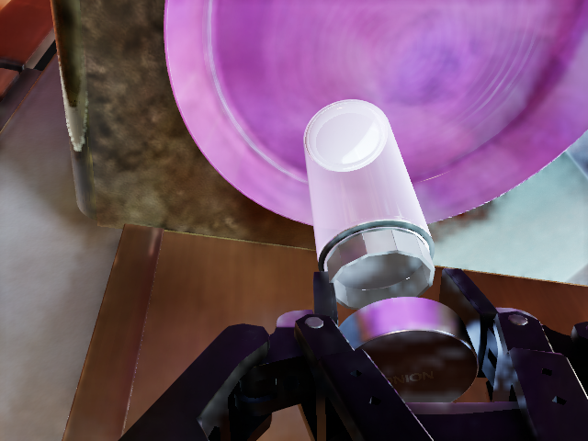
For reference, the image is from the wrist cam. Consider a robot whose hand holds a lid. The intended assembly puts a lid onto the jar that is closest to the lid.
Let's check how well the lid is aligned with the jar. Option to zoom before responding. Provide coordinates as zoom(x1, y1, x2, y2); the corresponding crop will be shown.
zoom(270, 180, 530, 440)
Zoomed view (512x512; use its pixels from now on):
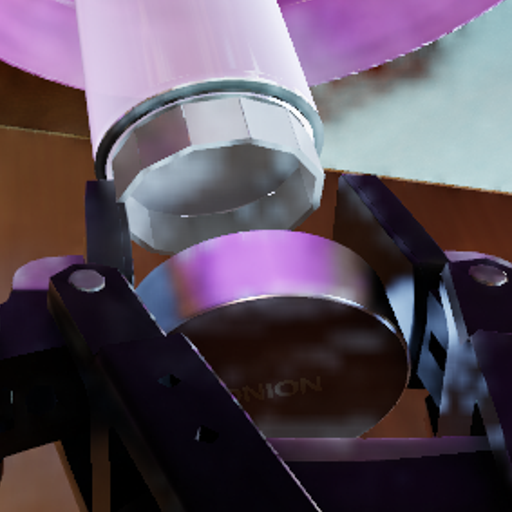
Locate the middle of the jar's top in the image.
(220, 204)
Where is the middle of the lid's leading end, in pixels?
(252, 322)
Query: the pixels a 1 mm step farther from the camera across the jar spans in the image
3.1
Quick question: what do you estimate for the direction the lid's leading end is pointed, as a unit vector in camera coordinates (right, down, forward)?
[0.00, -0.57, 0.82]
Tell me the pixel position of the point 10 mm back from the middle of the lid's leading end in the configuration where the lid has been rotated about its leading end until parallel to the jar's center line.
(266, 381)
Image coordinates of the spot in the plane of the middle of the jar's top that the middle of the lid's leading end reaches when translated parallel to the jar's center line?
(226, 216)
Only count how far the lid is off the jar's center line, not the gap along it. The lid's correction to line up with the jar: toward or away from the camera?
Toward
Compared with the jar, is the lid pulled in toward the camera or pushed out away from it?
Pushed out
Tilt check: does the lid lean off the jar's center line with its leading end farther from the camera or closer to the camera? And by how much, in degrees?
farther, 13 degrees
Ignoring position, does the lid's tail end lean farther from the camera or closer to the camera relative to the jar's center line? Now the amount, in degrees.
closer, 13 degrees
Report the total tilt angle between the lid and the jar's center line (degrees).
13 degrees
